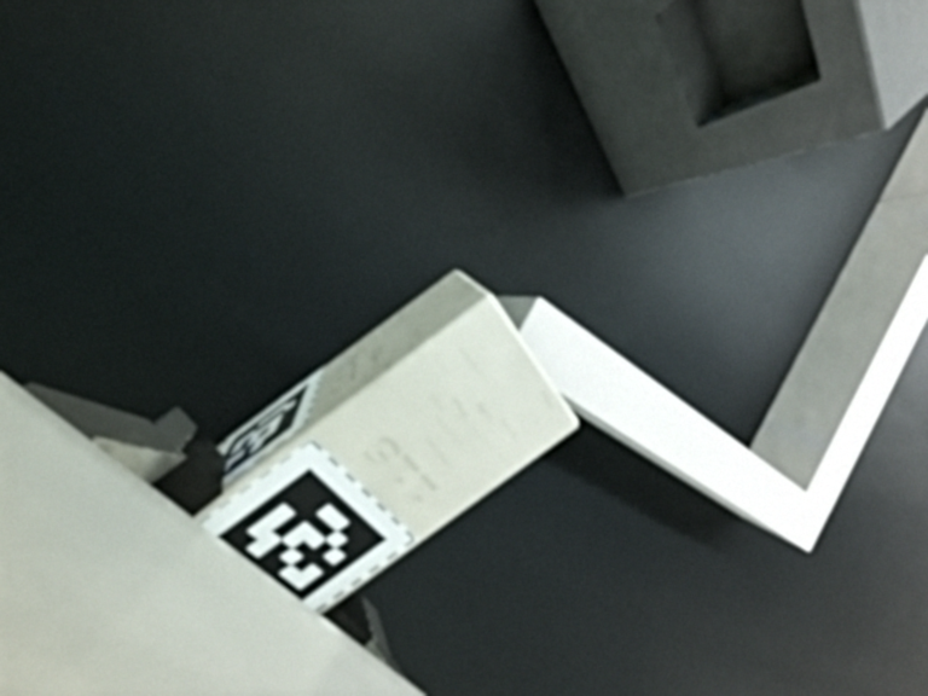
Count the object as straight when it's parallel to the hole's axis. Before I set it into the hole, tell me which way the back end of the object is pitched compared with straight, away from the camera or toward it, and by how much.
Away from the camera by 13°

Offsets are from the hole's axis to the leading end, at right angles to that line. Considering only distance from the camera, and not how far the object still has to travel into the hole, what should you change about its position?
Move it farther from the camera

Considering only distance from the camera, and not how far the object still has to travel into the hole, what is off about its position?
It is too close to the camera

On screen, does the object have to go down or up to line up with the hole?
Up
